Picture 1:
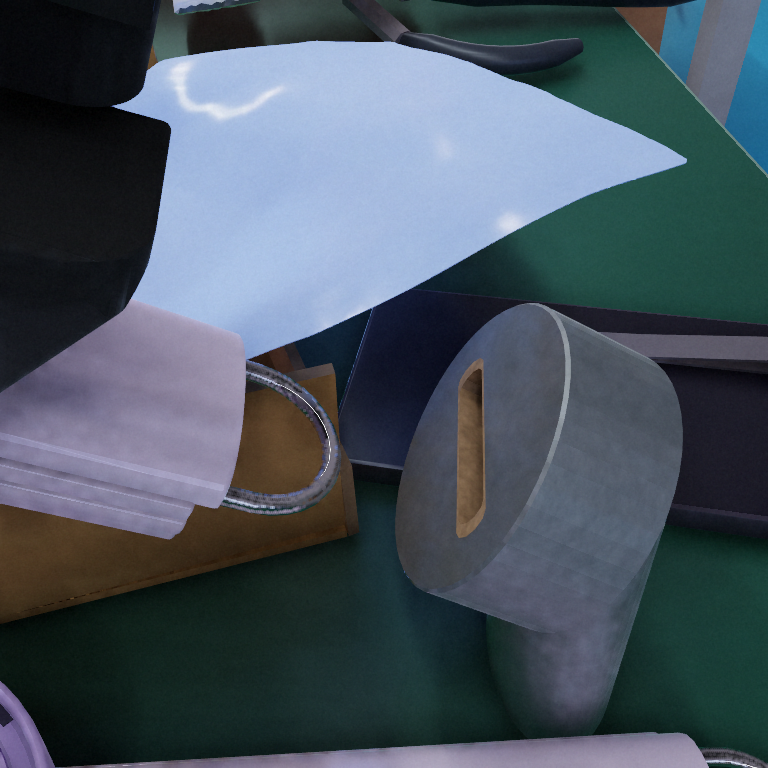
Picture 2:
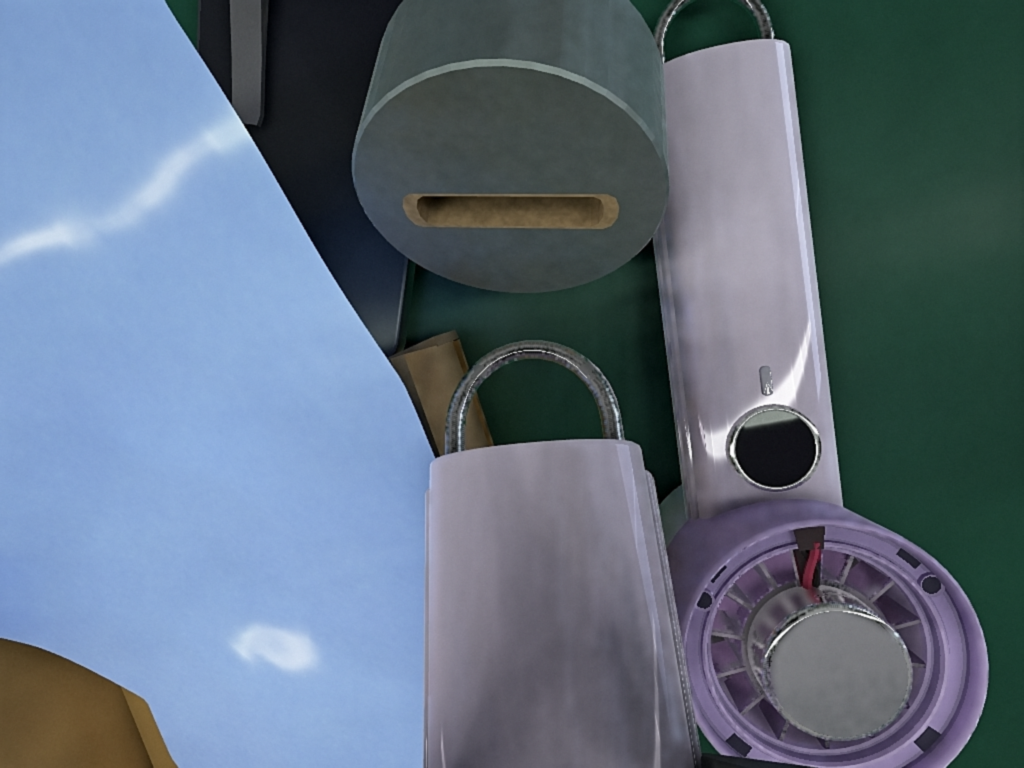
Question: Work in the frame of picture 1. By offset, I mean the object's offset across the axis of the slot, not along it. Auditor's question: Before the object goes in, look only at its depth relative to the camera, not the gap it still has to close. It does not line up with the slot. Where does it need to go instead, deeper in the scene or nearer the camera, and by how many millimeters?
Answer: Nearer the camera, 7.4 mm
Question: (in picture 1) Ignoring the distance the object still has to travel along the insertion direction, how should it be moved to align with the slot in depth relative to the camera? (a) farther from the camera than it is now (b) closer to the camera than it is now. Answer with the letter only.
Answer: b
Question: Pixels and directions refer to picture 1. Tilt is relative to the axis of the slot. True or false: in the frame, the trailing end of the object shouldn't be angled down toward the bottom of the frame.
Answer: True
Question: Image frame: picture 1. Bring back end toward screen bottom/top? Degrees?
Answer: Toward screen top, 6°
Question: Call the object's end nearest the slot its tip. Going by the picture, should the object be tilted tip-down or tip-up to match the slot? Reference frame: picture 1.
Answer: tip-down
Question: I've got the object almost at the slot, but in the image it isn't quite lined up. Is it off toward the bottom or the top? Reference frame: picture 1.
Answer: bottom
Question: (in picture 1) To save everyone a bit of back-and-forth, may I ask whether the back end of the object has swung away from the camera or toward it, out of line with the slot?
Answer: Toward
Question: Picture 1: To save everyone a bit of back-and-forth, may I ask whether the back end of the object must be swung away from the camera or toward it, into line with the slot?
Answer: Away
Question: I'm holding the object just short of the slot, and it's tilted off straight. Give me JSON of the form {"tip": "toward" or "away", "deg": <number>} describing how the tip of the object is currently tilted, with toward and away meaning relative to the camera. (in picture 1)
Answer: {"tip": "away", "deg": 6}
